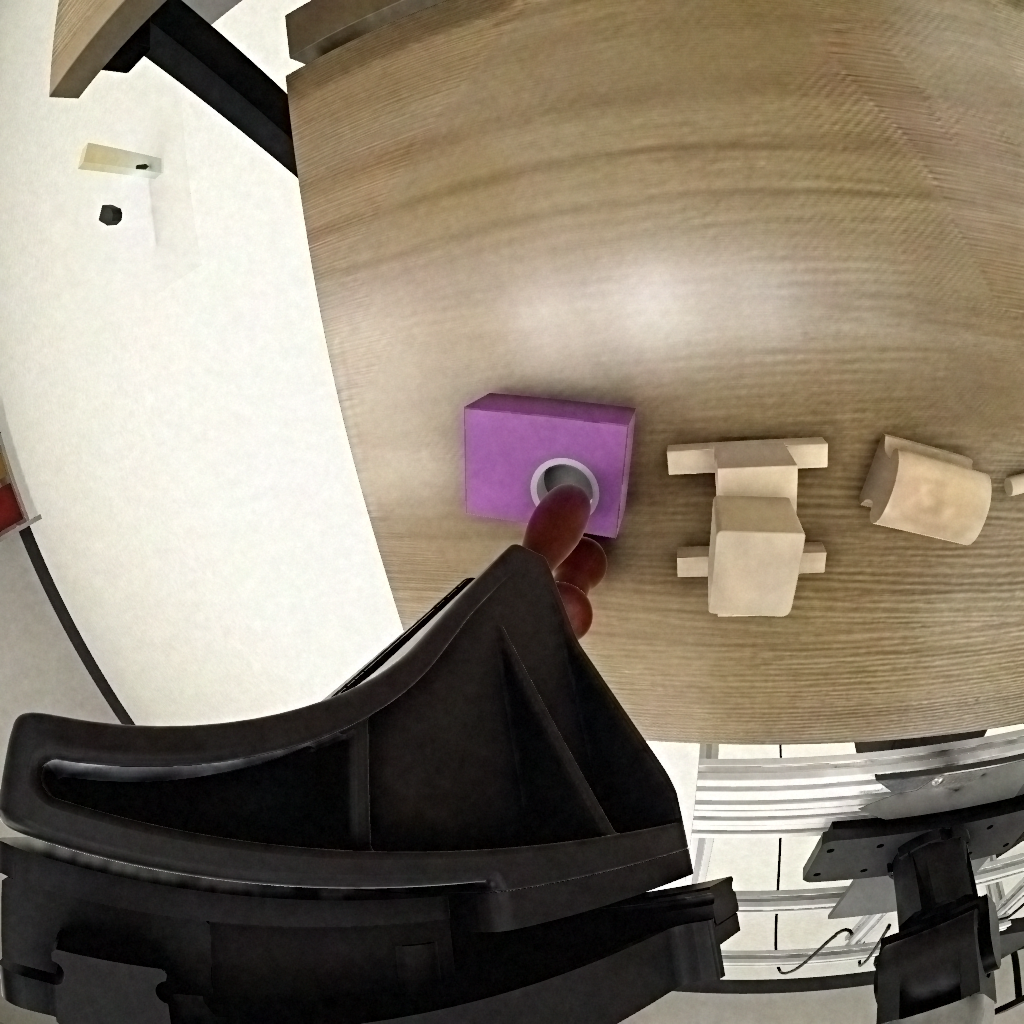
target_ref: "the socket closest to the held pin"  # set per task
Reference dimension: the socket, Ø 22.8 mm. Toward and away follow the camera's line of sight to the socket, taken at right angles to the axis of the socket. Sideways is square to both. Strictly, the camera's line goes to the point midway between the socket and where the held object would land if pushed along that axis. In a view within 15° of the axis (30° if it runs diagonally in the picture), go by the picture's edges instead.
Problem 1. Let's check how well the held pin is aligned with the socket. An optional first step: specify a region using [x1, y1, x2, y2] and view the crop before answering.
[480, 430, 630, 580]
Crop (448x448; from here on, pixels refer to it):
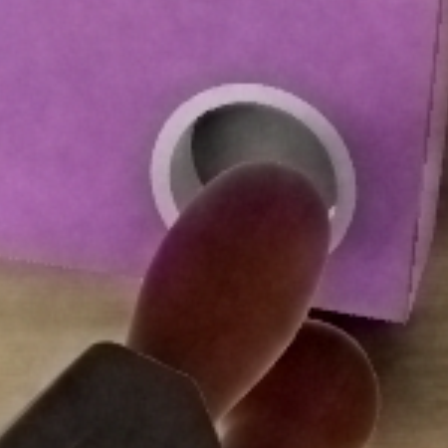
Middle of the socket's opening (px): [252, 183]
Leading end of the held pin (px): [267, 219]
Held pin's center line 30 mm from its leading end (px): [206, 327]
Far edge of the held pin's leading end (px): [237, 268]
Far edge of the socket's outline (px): [213, 249]
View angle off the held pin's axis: 27 deg
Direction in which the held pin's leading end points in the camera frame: [0.32, -0.41, 0.85]
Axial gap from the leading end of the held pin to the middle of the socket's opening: 8.6 mm
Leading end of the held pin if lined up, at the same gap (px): [236, 209]
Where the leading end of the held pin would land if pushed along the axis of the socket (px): [282, 193]
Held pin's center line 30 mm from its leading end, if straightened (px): [206, 326]
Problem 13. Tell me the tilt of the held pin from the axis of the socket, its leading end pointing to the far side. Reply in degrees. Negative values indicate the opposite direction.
0
